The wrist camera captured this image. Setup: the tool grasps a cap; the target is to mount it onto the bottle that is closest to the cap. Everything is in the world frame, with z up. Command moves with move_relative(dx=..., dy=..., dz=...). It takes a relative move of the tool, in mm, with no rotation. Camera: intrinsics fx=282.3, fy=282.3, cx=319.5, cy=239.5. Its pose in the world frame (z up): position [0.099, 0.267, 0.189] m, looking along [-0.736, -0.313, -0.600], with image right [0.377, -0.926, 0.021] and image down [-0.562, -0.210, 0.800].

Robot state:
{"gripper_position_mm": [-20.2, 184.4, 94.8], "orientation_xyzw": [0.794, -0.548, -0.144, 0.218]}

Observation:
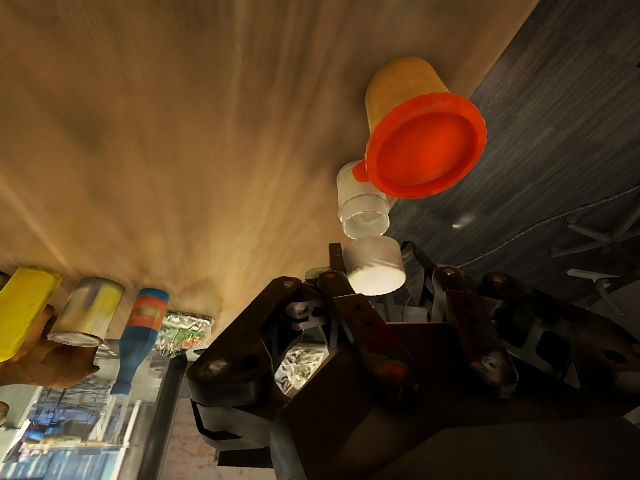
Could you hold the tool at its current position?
move_relative(dx=0.0, dy=0.0, dz=0.0)

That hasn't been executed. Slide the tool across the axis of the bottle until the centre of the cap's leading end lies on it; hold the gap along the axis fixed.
move_relative(dx=-2.9, dy=-1.5, dz=0.0)
